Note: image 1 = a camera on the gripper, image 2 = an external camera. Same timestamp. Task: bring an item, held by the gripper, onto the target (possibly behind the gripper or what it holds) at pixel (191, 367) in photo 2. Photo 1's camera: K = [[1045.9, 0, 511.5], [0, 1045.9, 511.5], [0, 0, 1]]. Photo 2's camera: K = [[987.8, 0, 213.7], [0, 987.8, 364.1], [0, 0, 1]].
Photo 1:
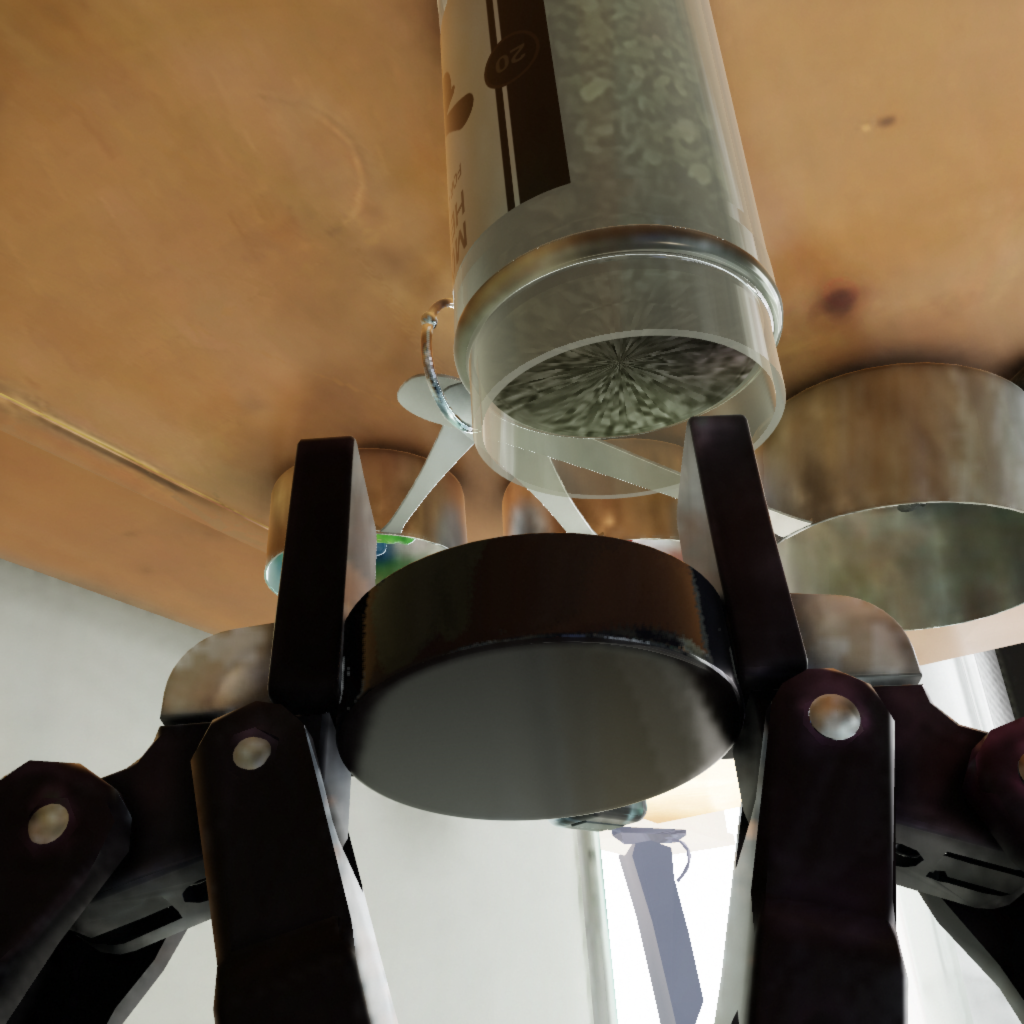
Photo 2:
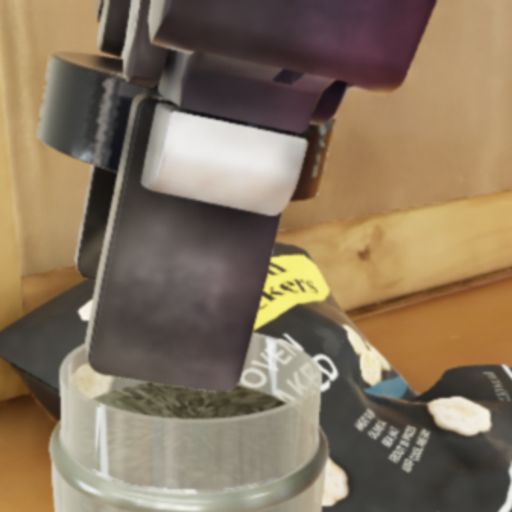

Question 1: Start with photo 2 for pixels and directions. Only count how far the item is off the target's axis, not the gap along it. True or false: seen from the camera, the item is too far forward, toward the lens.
False
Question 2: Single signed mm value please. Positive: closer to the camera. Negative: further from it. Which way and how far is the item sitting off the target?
-14
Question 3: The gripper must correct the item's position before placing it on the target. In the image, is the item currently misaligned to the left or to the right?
To the left
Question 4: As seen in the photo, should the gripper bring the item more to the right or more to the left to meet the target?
It should bring it more to the right.
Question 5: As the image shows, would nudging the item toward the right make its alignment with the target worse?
No
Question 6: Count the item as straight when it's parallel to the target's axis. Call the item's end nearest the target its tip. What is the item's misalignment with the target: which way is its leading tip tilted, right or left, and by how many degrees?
Left, 10 degrees
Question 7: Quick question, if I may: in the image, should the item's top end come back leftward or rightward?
It should come back 10° leftward.
